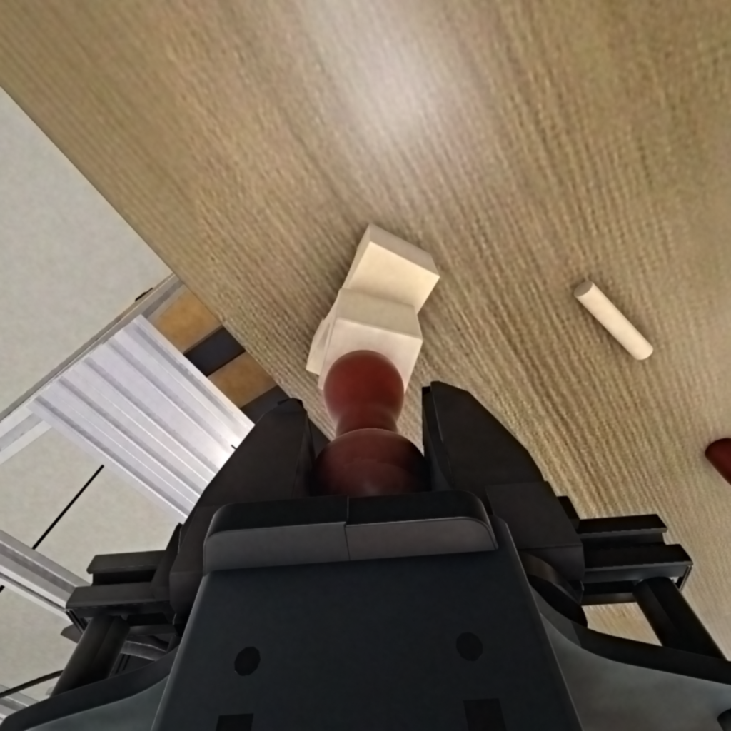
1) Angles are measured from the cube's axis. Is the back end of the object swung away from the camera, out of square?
No
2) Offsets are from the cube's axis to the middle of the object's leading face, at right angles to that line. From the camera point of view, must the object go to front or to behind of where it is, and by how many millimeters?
To front, 1.0 mm
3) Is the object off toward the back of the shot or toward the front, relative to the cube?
Toward the back
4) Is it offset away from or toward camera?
Away
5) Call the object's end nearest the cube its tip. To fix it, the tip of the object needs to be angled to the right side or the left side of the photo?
It needs to be angled to the right side.
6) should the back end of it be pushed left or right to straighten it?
left
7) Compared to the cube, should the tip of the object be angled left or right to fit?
Right.
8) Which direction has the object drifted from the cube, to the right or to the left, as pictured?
It has drifted to the left.
